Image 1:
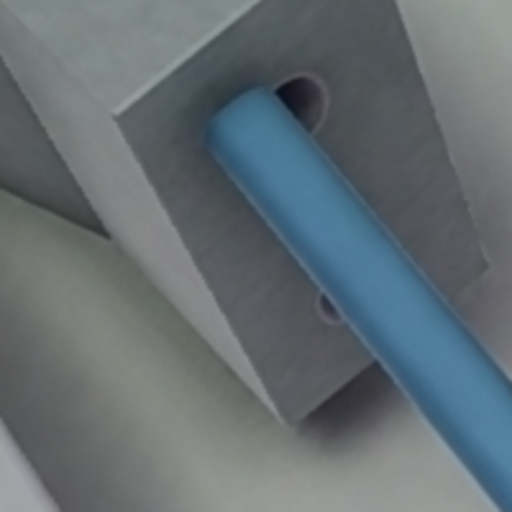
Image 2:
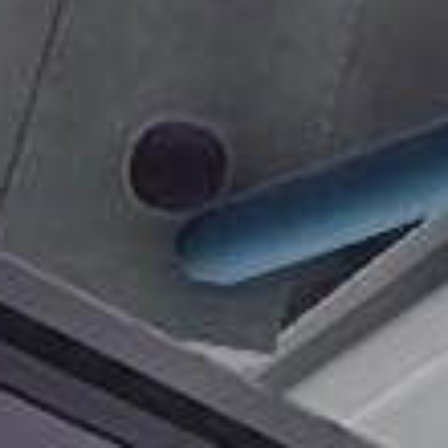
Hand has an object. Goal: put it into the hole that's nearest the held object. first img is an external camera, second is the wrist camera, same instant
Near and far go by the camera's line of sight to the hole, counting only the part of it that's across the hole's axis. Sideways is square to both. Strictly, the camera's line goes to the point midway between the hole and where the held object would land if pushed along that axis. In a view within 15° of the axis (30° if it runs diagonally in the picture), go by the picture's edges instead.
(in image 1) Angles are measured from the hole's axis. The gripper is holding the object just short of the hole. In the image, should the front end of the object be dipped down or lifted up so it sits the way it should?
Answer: down
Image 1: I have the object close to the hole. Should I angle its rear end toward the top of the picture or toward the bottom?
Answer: Top
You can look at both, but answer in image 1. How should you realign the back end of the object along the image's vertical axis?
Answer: Tilt it up
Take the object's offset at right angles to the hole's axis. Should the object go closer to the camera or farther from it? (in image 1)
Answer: Farther
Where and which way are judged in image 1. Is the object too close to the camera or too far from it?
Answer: Too close
